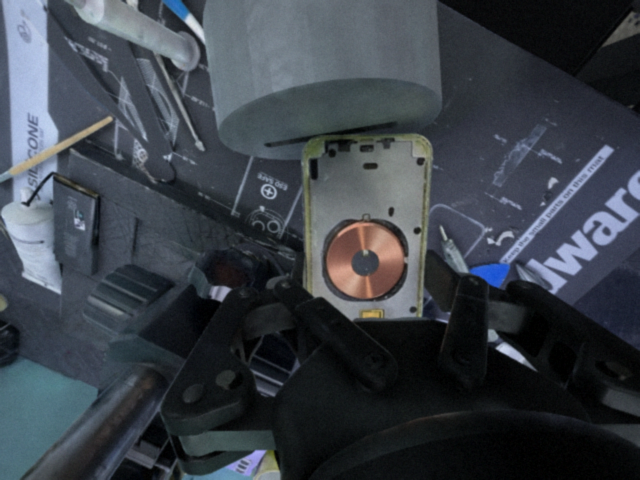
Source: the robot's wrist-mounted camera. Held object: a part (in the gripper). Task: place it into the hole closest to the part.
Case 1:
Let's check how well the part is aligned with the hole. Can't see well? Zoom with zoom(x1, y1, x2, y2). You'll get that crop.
zoom(180, 30, 530, 380)
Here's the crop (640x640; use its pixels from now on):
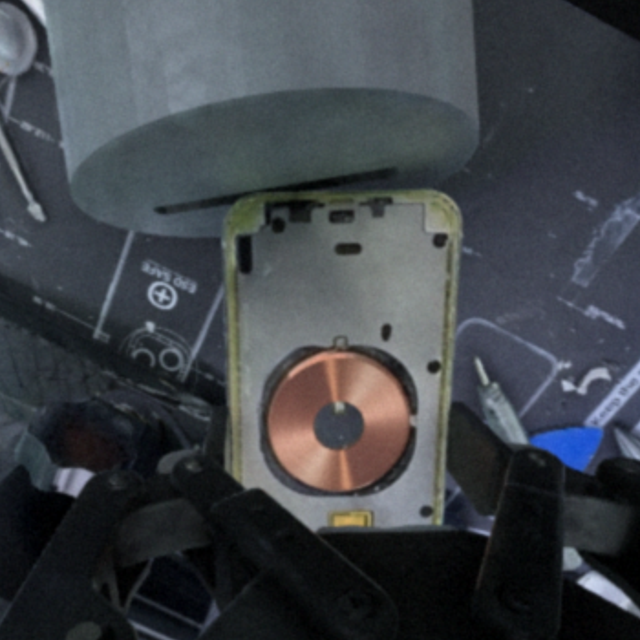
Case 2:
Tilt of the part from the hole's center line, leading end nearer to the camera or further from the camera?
nearer
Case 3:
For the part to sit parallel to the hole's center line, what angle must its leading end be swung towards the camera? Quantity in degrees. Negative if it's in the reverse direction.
-5
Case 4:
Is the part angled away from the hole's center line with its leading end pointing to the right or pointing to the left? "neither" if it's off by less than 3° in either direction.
right
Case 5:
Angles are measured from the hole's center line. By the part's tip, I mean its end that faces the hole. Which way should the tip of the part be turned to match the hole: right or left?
Left
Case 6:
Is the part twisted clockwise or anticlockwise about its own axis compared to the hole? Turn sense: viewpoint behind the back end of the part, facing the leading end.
clockwise
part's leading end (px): [342, 191]
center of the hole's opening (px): [270, 192]
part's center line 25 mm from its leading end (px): [340, 273]
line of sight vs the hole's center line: 74°
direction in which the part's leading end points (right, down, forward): [-0.02, -0.98, -0.20]
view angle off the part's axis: 79°
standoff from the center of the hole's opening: 3 mm
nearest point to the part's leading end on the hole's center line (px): [271, 201]
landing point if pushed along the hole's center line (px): [341, 182]
